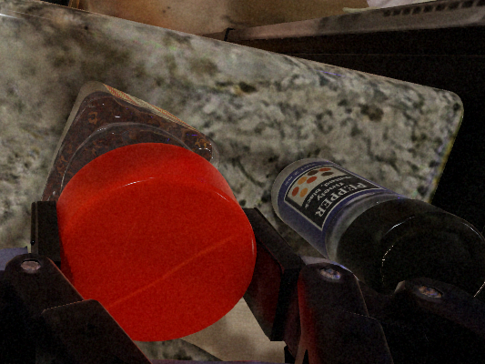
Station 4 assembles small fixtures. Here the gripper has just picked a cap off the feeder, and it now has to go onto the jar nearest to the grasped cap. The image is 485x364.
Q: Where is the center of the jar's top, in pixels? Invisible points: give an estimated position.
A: (137, 210)
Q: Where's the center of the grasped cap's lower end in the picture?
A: (142, 225)
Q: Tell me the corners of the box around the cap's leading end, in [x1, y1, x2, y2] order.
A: [52, 141, 234, 297]
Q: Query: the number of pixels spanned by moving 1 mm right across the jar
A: 3.1
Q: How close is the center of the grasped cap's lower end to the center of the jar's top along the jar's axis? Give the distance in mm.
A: 8.4 mm
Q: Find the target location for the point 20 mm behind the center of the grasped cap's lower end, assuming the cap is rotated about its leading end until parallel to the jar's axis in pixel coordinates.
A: (150, 248)
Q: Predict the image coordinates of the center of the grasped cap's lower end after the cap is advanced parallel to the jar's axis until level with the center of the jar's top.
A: (140, 217)
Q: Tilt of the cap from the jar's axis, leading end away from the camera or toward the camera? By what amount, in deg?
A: Toward, 14°
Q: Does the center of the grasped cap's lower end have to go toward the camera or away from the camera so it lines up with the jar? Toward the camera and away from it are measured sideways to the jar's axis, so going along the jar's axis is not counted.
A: Toward
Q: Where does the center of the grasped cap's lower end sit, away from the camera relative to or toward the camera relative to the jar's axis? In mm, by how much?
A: Away, 2.3 mm
